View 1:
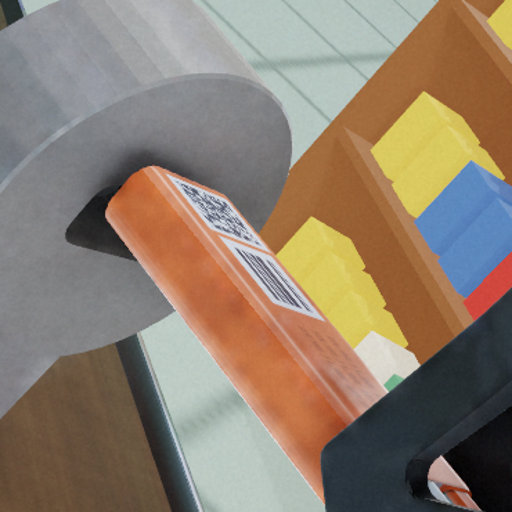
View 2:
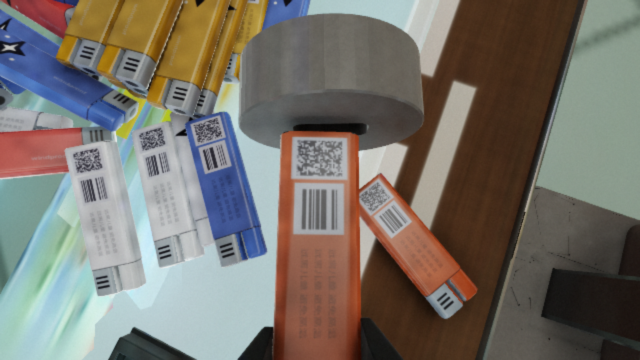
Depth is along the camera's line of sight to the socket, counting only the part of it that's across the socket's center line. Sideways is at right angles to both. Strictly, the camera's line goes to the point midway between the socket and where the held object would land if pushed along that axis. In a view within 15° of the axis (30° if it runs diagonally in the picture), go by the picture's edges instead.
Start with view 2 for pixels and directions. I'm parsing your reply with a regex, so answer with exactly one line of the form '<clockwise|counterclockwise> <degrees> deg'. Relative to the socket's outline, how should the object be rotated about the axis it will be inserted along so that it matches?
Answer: counterclockwise 3 deg
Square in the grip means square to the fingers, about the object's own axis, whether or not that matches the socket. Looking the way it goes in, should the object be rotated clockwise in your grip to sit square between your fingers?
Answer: No
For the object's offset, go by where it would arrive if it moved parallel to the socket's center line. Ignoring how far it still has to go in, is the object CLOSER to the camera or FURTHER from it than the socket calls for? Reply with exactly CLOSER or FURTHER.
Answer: CLOSER
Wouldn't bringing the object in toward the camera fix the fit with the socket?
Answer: No
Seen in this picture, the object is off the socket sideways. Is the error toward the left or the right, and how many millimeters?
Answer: Toward the left, 4 mm
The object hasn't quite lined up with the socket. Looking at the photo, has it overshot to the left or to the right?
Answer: It has overshot to the left.
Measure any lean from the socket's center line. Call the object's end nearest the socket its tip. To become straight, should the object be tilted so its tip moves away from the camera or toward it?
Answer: It should be tilted so its tip moves toward the camera.
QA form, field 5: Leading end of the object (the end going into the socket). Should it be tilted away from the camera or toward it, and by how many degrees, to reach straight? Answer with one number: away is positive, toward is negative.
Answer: -2°
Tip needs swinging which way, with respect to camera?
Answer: Toward the camera.
